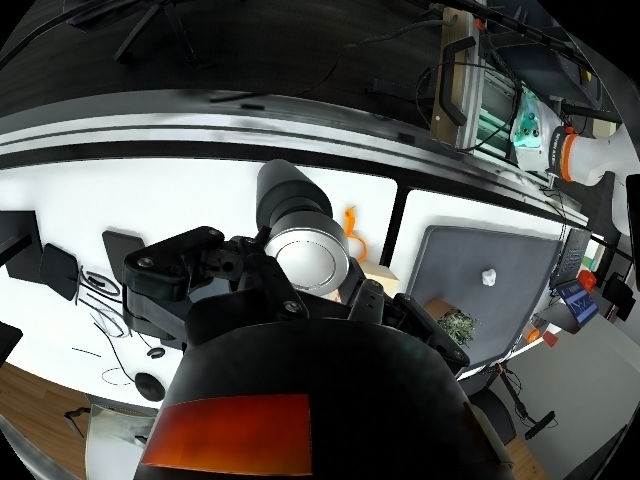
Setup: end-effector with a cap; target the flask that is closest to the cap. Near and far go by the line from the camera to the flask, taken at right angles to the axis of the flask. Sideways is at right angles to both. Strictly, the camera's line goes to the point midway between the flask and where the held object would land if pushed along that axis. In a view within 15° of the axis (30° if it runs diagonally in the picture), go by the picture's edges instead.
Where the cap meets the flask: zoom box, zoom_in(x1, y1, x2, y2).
zoom_in(240, 170, 370, 300)
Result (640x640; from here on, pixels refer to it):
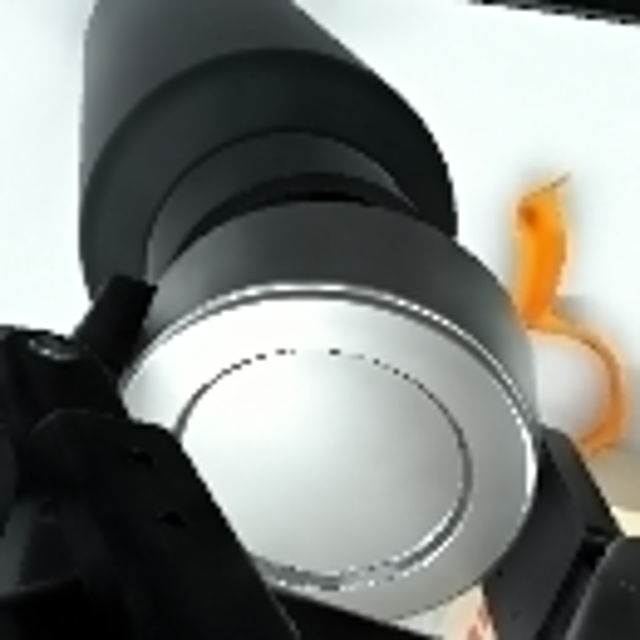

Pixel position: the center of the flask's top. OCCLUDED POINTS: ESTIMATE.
[308, 323]

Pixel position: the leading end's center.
[333, 379]

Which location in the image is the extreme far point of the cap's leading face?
[402, 524]

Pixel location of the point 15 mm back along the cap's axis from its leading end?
[323, 444]

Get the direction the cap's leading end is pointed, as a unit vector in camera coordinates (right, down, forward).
[0.04, -0.54, 0.84]

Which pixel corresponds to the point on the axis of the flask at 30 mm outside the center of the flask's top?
[345, 405]

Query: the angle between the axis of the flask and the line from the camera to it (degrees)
23.9

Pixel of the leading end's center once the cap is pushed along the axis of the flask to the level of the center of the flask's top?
[307, 321]

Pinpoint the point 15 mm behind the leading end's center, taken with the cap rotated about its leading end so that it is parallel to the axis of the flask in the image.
[354, 427]

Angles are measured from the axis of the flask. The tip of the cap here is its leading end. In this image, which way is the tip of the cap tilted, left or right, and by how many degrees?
Right, 17.9 degrees

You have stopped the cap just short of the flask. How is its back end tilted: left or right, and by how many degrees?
Left, 17.9°

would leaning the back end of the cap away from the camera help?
no

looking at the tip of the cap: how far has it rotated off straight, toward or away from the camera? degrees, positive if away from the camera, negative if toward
-3.9°

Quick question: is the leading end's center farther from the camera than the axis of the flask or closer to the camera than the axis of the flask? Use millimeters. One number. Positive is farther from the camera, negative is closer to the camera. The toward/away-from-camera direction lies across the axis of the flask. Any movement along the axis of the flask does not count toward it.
-0.3
